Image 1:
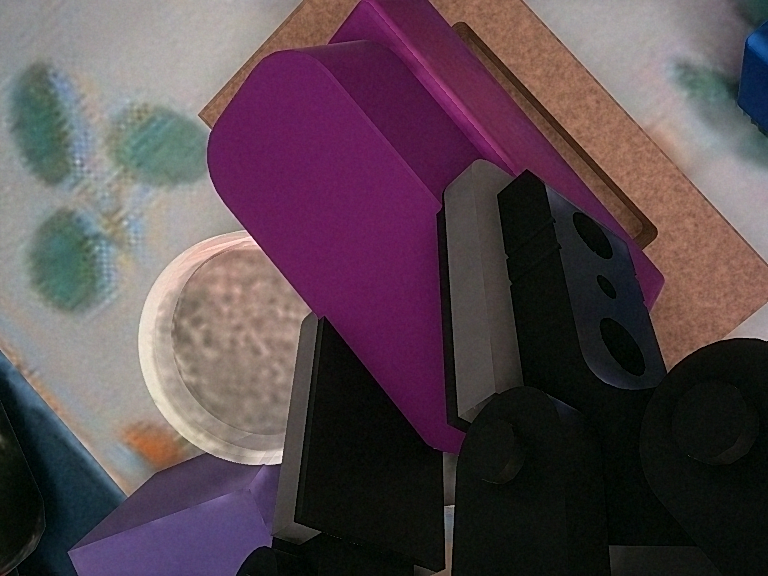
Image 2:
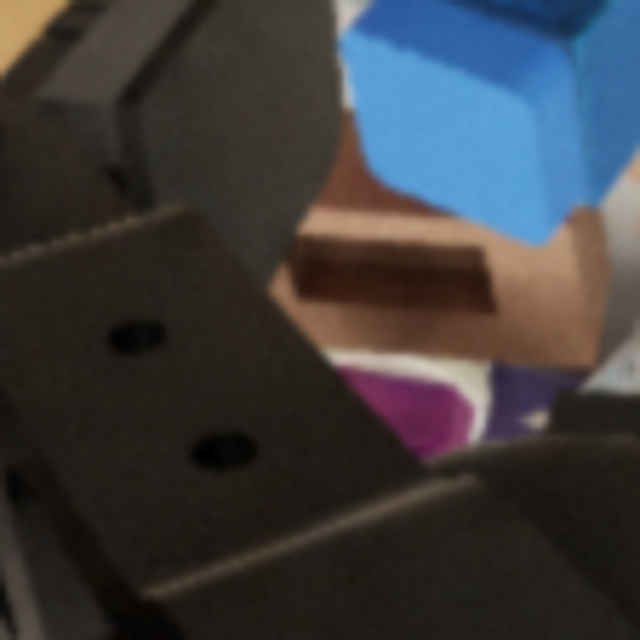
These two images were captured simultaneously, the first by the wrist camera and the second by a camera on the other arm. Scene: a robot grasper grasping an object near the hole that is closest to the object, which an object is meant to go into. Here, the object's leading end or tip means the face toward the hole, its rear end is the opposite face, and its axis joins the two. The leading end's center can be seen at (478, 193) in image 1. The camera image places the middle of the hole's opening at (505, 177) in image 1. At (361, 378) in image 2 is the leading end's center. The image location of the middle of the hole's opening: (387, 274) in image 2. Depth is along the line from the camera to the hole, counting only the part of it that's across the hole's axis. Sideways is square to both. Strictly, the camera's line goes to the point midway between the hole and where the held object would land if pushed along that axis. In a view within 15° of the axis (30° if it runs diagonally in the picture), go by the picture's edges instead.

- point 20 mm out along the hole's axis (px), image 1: (507, 178)
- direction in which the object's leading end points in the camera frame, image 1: [0.48, -0.34, 0.81]
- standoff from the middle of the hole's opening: 34.5 mm
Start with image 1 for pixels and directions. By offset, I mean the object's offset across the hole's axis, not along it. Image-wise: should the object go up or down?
Up
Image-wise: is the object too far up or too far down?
Too far down
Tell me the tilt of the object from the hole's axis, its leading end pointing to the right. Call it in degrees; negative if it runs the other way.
20
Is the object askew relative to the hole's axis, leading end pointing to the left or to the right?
right
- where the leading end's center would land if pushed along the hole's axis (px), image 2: (385, 285)
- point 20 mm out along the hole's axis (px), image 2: (374, 327)
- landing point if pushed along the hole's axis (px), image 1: (481, 189)
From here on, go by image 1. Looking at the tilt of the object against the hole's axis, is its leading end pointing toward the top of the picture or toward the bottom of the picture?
up
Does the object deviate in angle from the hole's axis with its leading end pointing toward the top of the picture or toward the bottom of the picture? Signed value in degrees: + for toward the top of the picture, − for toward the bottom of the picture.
12
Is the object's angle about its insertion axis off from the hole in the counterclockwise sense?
No.
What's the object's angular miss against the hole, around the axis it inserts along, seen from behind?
2 degrees clockwise
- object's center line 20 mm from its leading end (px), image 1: (429, 224)
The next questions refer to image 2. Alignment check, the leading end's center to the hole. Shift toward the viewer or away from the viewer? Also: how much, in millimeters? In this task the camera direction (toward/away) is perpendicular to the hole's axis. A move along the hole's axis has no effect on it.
5.9 mm toward
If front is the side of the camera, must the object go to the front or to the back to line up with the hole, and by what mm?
To the front, 5.9 mm.
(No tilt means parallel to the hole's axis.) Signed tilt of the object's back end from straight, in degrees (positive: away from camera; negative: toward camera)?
+24°
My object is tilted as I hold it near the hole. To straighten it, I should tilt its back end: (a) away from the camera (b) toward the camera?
b
